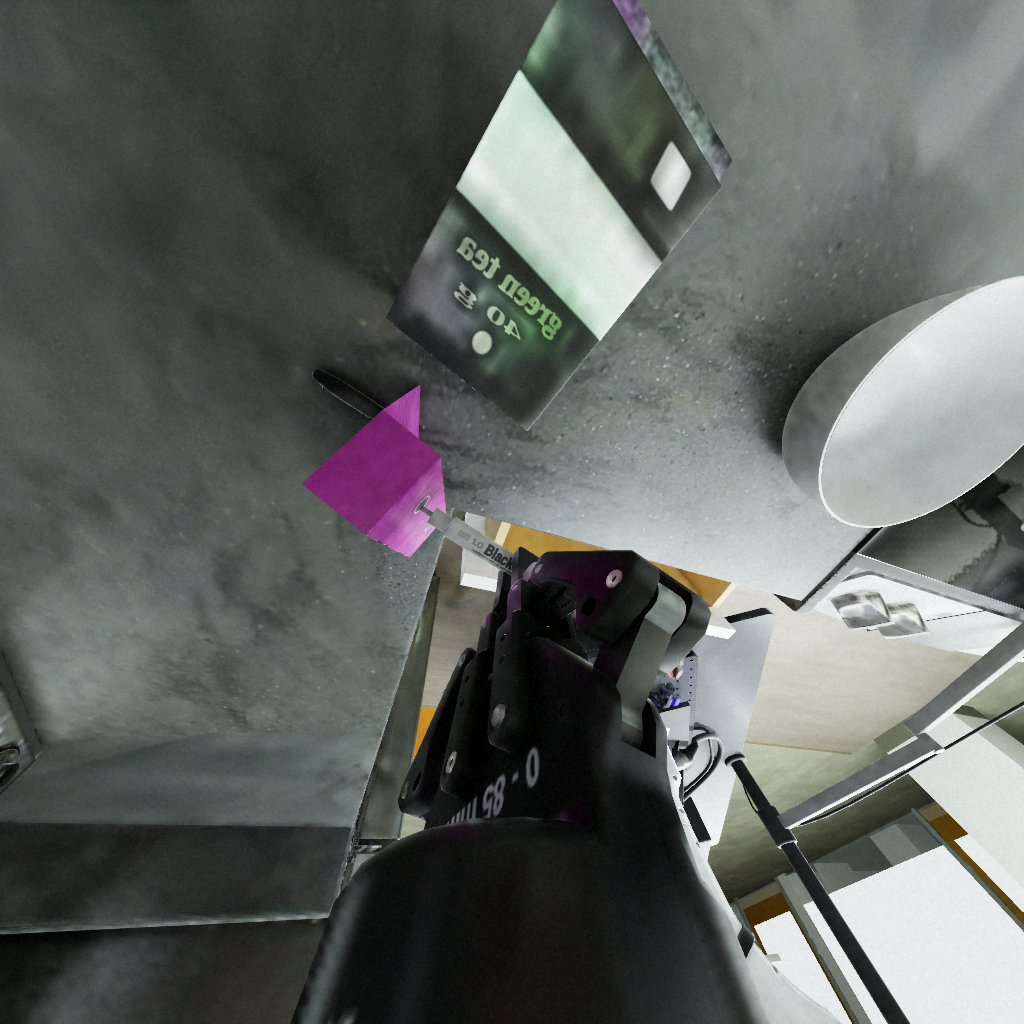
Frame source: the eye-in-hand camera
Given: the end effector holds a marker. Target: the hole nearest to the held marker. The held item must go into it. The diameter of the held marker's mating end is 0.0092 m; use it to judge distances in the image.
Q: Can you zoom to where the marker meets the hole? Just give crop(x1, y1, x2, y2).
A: crop(390, 460, 490, 560)
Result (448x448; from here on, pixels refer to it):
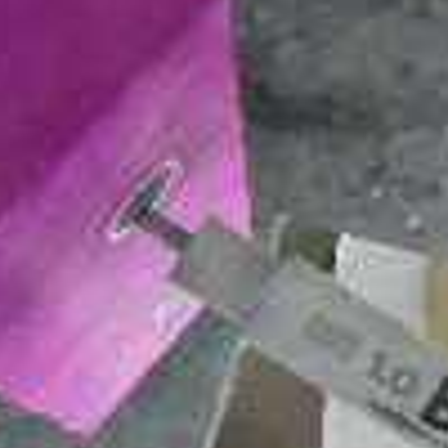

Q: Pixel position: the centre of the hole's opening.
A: [144, 199]

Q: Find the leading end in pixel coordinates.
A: [136, 212]

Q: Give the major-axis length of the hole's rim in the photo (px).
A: 91 px

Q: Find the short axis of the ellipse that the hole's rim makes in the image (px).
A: 20 px

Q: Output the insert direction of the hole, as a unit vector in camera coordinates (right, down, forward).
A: [-0.78, -0.63, -0.01]

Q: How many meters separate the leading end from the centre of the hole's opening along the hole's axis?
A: 0.002 m

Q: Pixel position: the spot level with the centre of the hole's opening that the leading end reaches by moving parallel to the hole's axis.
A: [122, 201]

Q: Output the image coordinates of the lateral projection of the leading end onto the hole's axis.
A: [157, 210]

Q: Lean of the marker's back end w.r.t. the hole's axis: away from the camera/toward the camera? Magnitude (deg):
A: Away, 9 deg

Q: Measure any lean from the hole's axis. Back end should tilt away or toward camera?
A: toward

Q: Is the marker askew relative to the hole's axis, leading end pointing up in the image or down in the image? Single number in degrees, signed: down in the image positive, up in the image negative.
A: 7

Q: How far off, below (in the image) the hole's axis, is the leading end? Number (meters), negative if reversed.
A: 0.002

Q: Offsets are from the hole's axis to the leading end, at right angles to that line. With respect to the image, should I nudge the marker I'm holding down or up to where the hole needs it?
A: up

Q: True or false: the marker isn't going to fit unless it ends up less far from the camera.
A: False

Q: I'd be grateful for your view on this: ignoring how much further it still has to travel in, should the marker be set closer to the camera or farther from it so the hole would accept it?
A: farther
